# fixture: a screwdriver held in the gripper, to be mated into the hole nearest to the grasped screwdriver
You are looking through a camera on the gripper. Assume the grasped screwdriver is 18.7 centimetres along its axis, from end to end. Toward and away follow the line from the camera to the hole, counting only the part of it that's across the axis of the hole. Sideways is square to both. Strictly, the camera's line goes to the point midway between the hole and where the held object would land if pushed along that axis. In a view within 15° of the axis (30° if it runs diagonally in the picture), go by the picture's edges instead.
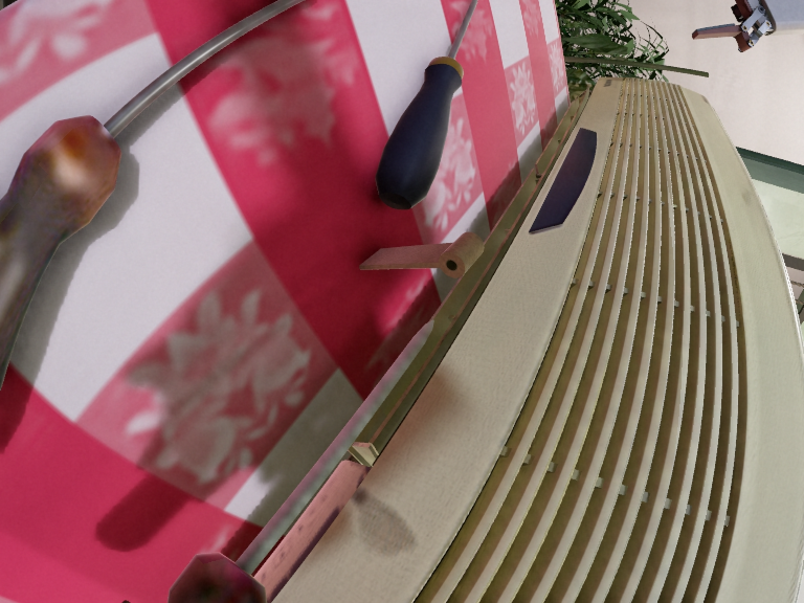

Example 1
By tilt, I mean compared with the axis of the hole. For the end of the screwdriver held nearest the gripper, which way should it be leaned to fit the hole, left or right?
left
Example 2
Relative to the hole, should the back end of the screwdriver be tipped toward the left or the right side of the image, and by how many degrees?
Toward the left side, 3 degrees
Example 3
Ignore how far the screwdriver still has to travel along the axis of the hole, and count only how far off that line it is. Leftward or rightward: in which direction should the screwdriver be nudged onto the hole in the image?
Leftward
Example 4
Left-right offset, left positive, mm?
-9 mm
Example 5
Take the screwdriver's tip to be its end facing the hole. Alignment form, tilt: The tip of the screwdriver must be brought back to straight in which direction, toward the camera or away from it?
The tip must be brought back 6° toward the camera.
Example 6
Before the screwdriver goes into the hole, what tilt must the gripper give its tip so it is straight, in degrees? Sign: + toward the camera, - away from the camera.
+6°
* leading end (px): [433, 320]
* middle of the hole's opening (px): [451, 265]
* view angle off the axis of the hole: 43°
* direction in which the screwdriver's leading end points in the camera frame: [0.47, -0.53, 0.70]
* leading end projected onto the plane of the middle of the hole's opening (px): [466, 281]
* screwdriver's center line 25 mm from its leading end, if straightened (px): [395, 364]
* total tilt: 7°
